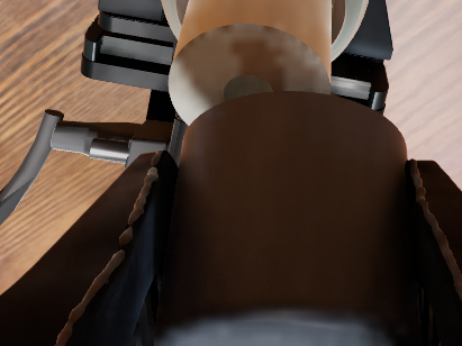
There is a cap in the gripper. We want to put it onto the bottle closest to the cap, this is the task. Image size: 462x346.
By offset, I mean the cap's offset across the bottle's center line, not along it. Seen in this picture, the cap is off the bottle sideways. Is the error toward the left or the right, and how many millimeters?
Toward the right, 7.7 mm
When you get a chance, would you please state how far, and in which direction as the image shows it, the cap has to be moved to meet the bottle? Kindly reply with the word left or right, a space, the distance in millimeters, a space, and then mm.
left 7.7 mm
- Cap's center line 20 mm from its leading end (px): [289, 306]
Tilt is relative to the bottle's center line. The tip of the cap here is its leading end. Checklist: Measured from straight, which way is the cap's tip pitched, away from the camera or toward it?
The tip is pitched 15° toward the camera.
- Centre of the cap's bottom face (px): [294, 154]
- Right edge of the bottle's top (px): [331, 101]
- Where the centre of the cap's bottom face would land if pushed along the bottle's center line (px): [297, 96]
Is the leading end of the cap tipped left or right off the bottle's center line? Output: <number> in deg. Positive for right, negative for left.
-2
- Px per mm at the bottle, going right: 6.3
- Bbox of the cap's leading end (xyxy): [182, 91, 406, 205]
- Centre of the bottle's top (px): [248, 94]
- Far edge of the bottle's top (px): [244, 154]
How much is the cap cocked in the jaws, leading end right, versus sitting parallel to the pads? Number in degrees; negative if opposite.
0
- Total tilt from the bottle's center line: 15°
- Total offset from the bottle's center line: 0.0077 m
